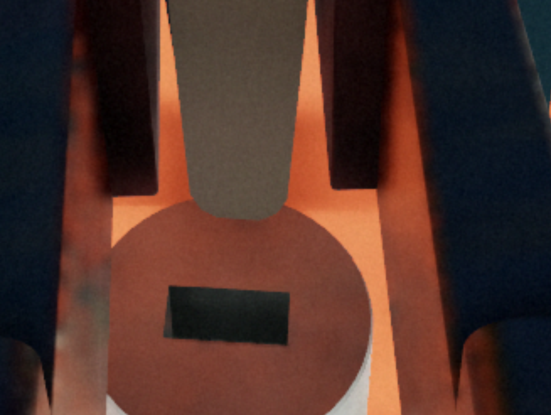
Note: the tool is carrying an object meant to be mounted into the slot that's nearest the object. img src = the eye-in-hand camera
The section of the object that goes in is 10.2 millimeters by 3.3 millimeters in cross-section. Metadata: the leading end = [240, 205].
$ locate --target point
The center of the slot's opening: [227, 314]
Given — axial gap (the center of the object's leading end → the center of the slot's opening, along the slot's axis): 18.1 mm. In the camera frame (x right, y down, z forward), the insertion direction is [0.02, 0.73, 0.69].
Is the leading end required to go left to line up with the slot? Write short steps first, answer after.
Leading end at [240, 205], slot at [227, 314]
Gap along the axis ≈ 18.1 mm
Pushed straight in, it lands at [242, 301]
Its miss has a component of 15.4 px right
Scale that way ≈ 9.23 px/mm
Offset = 15.4 / 9.23 = 1.7 mm
=> yes
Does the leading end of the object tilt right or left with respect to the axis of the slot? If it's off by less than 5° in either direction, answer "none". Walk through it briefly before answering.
Leading end at [240, 205]
30 mm back along its center line: [233, 16]
If it were straight, that would be at [235, 8]
The difference has a component of 2.4 px left
At about 11.28 px/mm, that's 2.4 / 11.28 = 0.2 mm
Its back end leans asin(0.2 / 30) = 0° that way
=> none
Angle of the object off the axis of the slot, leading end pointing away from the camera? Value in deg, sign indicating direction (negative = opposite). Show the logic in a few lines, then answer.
If it were straight, the object would be seen about 35° from end-on
It's seen about 33° from end-on
Its back end leans 35 - 33 = 2° towards the camera, so its leading end points away from the camera
=> 2
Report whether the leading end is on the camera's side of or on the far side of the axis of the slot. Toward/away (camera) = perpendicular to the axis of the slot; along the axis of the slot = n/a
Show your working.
Leading end at [240, 205], slot at [227, 314]
Gap along the axis ≈ 18.1 mm
Pushed straight in, it lands at [242, 301]
Its miss has a component of 12.5 px away from the camera
Scale that way ≈ 8.18 px/mm
Offset = 12.5 / 8.18 = 1.5 mm
=> far side
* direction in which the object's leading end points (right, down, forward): [0.03, 0.71, 0.71]
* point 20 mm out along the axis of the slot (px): [223, 207]
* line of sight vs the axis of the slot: 31°
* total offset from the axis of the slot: 2.3 mm
